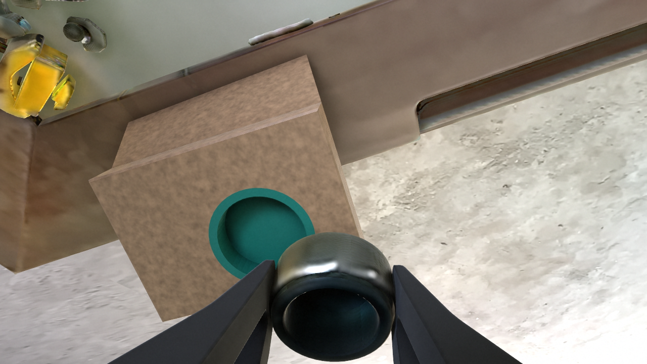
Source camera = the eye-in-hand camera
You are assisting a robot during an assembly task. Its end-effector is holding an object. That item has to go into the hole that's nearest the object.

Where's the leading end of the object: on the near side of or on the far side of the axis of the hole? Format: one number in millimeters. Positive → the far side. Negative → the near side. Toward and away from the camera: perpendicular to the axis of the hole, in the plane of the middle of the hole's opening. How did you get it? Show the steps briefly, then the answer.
Leading end at [333, 276], hole at [261, 238]
Gap along the axis ≈ 38.6 mm
Pushed straight in, it lands at [336, 223]
Its miss has a component of 33.8 px to the near side
Scale that way ≈ 2.23 px/mm
Offset = 33.8 / 2.23 = 15.2 mm
Final answer: -15.2
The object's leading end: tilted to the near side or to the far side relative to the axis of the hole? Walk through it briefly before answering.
If it were straight, the object would be seen about 33° from end-on
It's seen about 43° from end-on
Its back end leans 43 - 33 = 10° to the far side, so its leading end points to the near side
Final answer: near side
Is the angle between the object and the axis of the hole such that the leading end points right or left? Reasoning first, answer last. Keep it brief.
Leading end at [333, 276]
10 mm back along its center line: [332, 301]
If it were straight, that would be at [332, 296]
The difference has a component of 1.6 px right
At about 3.54 px/mm, that's 1.6 / 3.54 = 0.5 mm
Its back end leans asin(0.5 / 10) = 3° that way, so its leading end points left
Final answer: left
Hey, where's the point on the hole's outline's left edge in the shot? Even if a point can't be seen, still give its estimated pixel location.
[217, 227]
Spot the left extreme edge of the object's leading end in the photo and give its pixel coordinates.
[277, 264]
